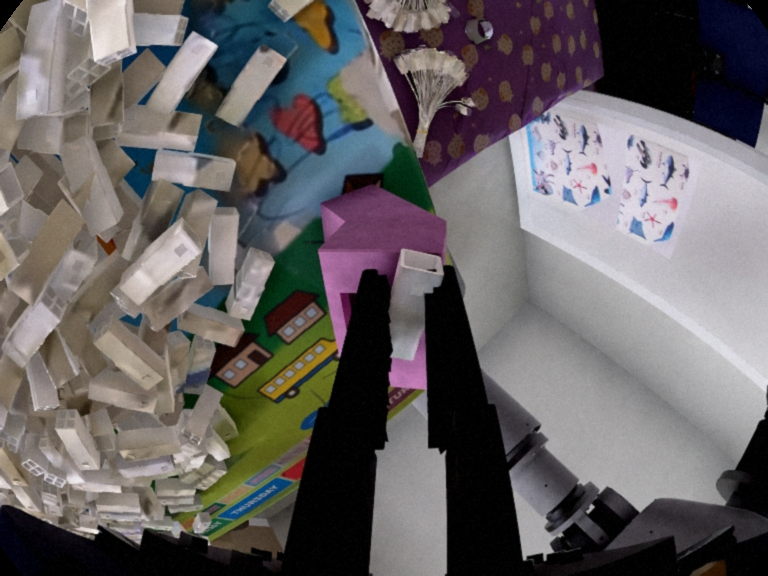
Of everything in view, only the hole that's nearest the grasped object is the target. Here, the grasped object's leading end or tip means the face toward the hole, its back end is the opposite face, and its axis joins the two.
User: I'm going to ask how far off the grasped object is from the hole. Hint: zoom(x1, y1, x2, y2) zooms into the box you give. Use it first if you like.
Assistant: zoom(230, 110, 610, 490)
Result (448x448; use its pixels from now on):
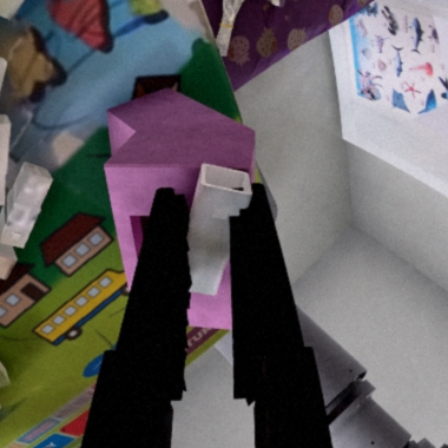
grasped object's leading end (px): (210, 220)
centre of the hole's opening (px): (162, 266)
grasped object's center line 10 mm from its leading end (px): (210, 248)
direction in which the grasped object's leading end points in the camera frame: [0.07, -0.51, 0.86]
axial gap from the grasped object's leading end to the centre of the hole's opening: 4.0 mm
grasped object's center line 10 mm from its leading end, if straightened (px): (203, 247)
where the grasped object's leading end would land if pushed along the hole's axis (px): (213, 211)
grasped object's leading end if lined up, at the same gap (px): (158, 275)
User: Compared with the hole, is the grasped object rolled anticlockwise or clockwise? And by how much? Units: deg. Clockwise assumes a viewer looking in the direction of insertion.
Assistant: 16° clockwise
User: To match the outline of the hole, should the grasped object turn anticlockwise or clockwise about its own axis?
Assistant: anticlockwise
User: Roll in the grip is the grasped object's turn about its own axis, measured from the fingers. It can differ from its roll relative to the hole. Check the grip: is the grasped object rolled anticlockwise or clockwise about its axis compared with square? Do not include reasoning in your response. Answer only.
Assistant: clockwise
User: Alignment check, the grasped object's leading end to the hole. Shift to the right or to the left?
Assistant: left
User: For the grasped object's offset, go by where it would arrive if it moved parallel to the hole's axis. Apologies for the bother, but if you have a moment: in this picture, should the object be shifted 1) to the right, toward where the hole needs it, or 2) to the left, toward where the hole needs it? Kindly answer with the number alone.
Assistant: 2
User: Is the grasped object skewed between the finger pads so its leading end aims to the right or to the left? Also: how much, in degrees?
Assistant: 0°
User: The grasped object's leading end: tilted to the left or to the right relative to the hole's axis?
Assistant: left
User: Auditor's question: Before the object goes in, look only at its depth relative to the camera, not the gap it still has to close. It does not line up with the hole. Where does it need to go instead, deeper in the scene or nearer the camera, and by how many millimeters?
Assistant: Deeper in the scene, 20.6 mm
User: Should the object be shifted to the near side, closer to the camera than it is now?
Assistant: No
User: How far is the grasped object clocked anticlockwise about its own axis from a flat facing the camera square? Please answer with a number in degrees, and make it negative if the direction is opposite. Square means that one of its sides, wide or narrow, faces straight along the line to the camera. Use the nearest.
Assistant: -13
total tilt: 8°
